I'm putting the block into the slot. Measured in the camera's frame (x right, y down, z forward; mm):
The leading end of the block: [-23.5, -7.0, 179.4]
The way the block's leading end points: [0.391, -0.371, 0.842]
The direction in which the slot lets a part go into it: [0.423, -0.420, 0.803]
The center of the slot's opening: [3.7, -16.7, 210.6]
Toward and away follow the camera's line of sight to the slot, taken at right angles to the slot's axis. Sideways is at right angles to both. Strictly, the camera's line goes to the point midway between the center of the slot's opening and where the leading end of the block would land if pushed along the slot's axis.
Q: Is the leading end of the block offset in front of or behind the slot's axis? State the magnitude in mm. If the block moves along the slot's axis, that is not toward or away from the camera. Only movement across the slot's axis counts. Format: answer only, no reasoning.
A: 4.0 mm behind
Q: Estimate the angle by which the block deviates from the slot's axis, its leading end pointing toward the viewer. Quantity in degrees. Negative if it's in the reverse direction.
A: -4
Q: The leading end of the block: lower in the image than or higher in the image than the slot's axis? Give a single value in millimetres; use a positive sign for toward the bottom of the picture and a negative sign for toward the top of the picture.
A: -11.9
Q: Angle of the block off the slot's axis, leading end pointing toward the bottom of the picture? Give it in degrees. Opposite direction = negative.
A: 1
